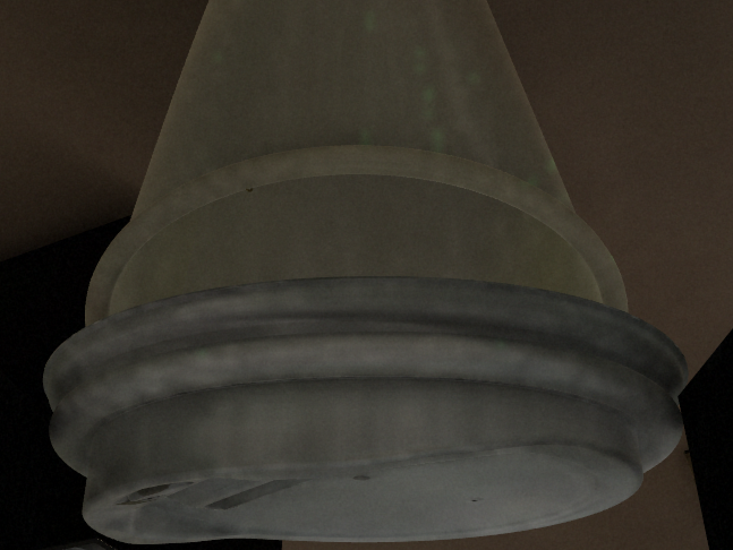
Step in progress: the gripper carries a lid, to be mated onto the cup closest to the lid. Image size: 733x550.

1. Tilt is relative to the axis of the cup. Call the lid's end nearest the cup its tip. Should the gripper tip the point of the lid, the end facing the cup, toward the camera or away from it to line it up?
Away from it
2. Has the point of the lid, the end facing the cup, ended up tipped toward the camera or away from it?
Toward the camera
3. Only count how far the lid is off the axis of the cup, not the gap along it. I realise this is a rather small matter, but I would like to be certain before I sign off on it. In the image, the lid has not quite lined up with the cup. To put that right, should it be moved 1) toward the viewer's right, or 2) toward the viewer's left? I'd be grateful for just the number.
2
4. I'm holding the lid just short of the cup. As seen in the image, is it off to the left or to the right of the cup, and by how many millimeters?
To the right, 0.7 mm
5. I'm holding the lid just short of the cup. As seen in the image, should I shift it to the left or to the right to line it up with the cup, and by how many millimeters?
To the left, 0.7 mm
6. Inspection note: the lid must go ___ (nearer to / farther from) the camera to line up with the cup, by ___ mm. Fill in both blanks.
Farther from, 5.6 mm
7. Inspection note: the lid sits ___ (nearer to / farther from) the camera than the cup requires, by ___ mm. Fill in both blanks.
Nearer to, 5.6 mm
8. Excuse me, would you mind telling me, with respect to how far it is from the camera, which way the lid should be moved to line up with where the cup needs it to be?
Farther from the camera
